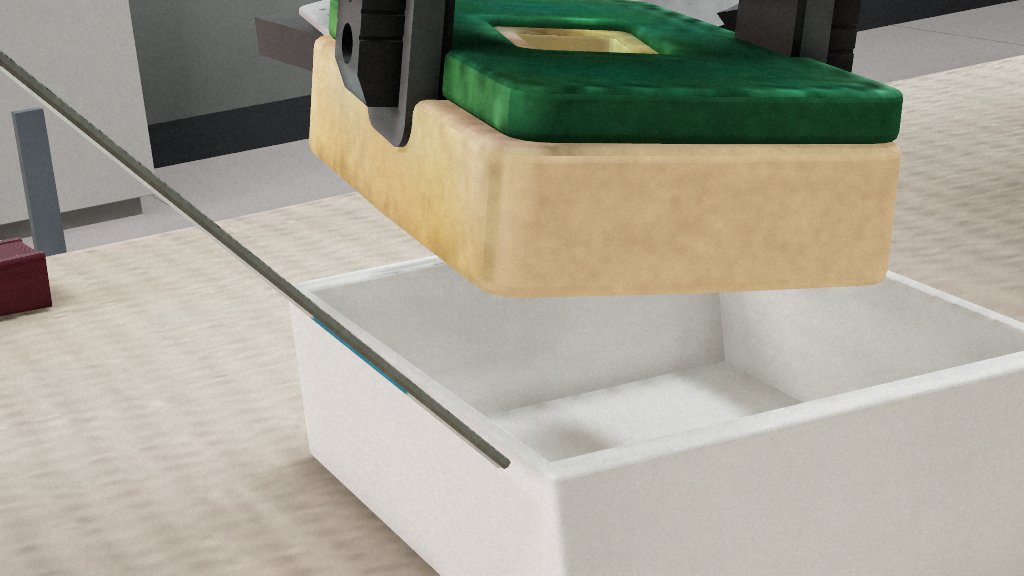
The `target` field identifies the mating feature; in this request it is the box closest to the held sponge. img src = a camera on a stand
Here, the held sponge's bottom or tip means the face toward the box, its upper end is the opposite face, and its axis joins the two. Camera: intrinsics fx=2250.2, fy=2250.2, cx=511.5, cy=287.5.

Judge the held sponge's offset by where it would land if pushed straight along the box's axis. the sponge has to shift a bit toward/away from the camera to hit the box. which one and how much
away, 4.4 mm

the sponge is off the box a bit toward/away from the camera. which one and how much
toward, 4.4 mm

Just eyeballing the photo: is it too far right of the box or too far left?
It's too far left.

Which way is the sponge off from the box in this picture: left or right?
left

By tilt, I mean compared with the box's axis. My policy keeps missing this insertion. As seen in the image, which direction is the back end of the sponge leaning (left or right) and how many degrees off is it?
Right, 10 degrees

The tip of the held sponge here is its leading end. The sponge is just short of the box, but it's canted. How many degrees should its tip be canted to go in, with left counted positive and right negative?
-10°

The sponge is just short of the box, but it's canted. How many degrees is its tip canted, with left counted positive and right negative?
+10°
